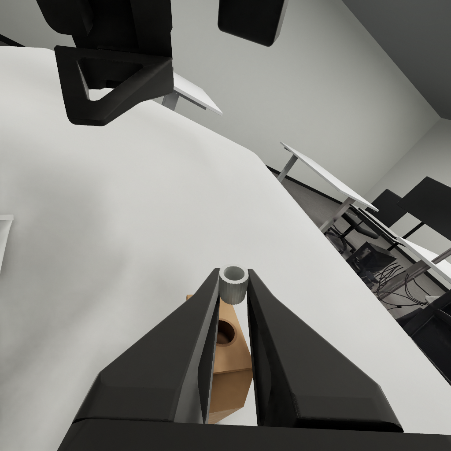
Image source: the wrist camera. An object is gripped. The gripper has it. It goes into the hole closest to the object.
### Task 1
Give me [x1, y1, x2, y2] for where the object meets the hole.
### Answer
[160, 220, 300, 360]
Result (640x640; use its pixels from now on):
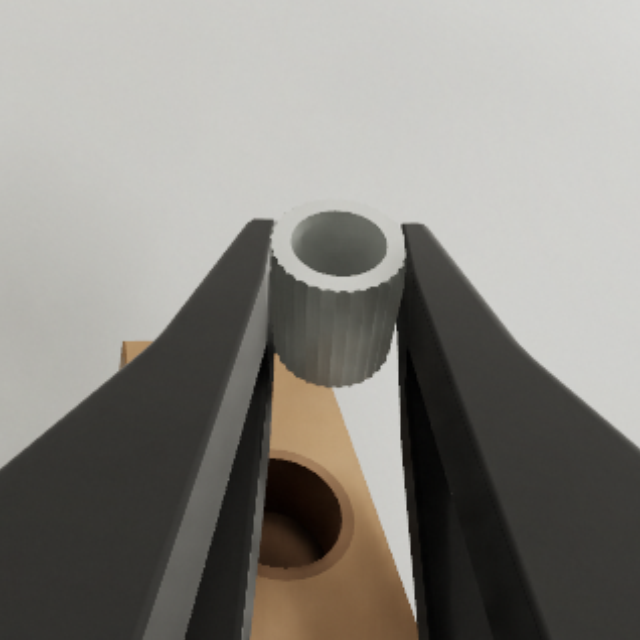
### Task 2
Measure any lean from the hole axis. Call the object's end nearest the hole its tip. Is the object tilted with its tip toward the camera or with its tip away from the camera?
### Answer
It's tilted 9° with its tip away from the camera.
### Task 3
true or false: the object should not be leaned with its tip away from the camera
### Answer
true
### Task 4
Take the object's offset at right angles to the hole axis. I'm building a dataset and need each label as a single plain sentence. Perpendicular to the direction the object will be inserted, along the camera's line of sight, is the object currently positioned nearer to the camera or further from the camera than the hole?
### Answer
It is positioned further from the camera.
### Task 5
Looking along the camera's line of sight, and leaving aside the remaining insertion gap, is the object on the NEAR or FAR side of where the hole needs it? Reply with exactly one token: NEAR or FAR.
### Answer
FAR
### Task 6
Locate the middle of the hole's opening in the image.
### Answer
(278, 509)
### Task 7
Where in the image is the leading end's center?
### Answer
(330, 344)
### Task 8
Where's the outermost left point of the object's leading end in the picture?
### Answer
(273, 334)
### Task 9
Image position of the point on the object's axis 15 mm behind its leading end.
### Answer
(338, 249)
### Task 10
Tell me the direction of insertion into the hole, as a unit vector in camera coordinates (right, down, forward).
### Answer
[-0.16, 0.92, 0.35]
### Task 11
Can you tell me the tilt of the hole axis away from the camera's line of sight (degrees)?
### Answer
43 deg
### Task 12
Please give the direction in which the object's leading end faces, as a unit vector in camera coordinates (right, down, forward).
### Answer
[-0.04, 0.88, 0.47]
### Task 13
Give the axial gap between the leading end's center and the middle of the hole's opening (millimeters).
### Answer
24 mm
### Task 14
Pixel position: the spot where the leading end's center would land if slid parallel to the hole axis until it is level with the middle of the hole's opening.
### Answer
(298, 492)
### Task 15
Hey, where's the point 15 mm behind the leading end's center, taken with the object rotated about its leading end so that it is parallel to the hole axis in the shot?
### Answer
(353, 240)
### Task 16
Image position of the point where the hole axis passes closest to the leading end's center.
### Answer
(309, 359)
